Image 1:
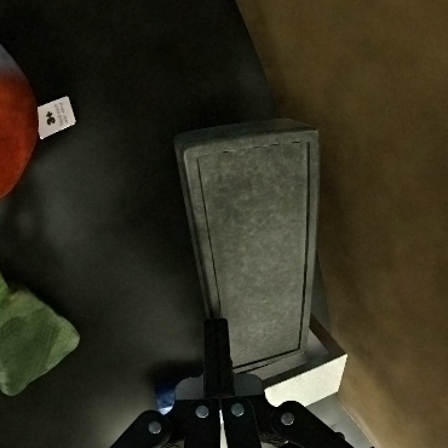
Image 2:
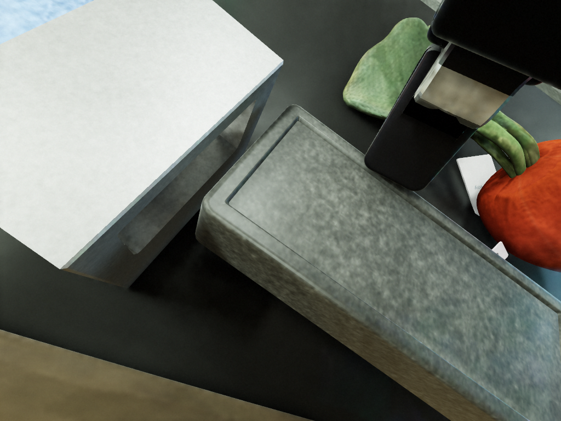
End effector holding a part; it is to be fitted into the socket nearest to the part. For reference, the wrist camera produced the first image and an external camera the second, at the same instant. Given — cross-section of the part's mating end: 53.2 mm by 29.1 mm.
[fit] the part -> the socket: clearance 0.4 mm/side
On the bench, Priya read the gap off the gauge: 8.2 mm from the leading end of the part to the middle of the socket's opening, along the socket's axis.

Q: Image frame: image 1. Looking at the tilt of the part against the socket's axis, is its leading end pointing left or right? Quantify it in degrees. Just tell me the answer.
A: left, 0.4°
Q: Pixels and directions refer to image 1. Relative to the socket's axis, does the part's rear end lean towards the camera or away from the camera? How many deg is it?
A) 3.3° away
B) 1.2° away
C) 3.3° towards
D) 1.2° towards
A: C
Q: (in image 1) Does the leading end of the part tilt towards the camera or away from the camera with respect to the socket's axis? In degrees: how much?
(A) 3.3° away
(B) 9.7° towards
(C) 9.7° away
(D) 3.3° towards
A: A
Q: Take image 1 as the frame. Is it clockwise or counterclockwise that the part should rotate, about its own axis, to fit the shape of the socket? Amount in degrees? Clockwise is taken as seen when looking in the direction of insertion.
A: counterclockwise, 5.4°
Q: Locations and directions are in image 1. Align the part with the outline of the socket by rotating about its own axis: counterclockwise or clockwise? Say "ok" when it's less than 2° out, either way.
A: counterclockwise
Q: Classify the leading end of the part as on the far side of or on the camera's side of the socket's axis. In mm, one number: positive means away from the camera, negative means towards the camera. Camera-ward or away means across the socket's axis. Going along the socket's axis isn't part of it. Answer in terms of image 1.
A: -3.4
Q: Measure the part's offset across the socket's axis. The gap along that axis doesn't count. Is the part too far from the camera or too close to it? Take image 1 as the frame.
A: Too close to the camera, by 3.4 mm.
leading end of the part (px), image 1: [258, 348]
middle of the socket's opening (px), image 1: [281, 352]
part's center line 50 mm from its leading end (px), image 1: [255, 286]
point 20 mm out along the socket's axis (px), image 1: [282, 330]
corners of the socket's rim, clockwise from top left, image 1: [234, 350], [306, 324], [329, 352], [252, 383]
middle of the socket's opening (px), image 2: [195, 178]
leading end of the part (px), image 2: [242, 167]
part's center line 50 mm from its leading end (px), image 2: [358, 251]
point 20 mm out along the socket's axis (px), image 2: [247, 218]
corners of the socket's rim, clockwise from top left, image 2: [115, 235], [257, 97], [237, 148], [135, 256]
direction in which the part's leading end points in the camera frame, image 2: [-0.81, -0.58, -0.04]
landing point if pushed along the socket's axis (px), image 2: [223, 152]
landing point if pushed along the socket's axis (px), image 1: [258, 356]
